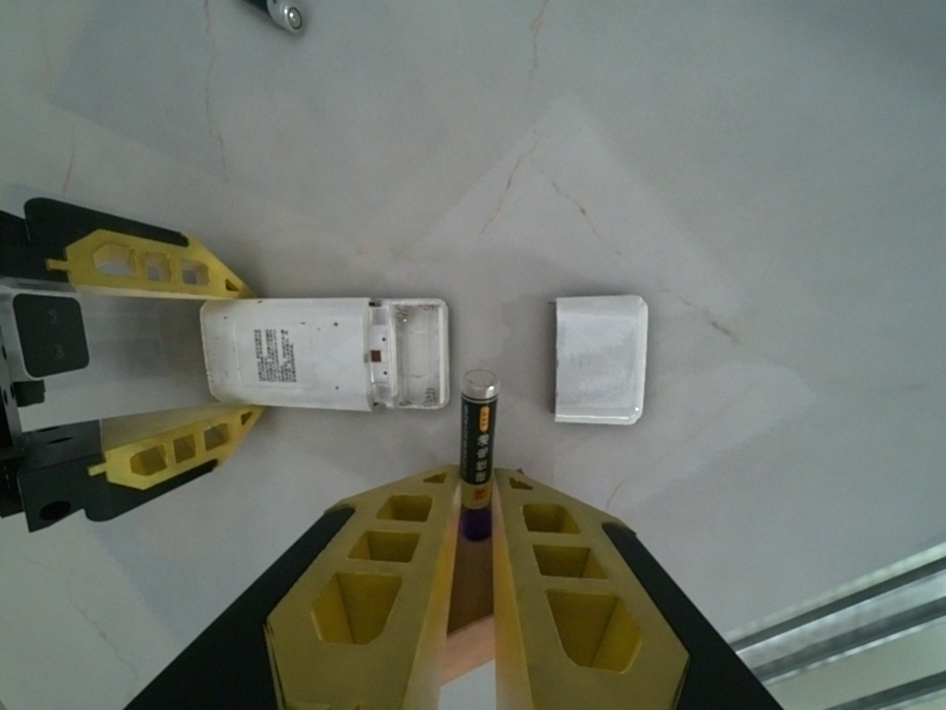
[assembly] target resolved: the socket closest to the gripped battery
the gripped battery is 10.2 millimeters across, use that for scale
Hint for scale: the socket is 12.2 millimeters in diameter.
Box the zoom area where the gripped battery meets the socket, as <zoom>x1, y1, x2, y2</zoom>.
<zoom>410, 380, 600, 570</zoom>
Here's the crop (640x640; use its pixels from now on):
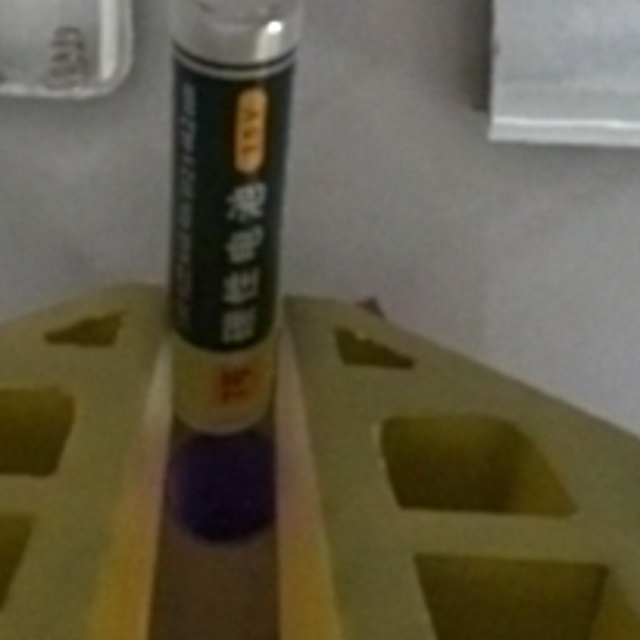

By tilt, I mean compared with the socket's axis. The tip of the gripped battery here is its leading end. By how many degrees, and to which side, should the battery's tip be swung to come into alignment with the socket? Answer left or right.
7 degrees, right

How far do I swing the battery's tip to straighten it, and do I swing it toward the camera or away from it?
4°, away from the camera

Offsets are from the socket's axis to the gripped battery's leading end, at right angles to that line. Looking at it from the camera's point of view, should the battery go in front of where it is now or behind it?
behind
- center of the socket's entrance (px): [226, 481]
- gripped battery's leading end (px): [218, 397]
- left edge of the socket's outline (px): [168, 490]
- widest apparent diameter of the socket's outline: 116 px
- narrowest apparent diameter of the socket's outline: 112 px
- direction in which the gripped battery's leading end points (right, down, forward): [-0.03, 0.92, 0.40]
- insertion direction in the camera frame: [0.08, 0.88, 0.46]
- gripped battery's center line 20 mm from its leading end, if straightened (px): [200, 248]
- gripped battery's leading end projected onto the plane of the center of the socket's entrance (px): [230, 497]
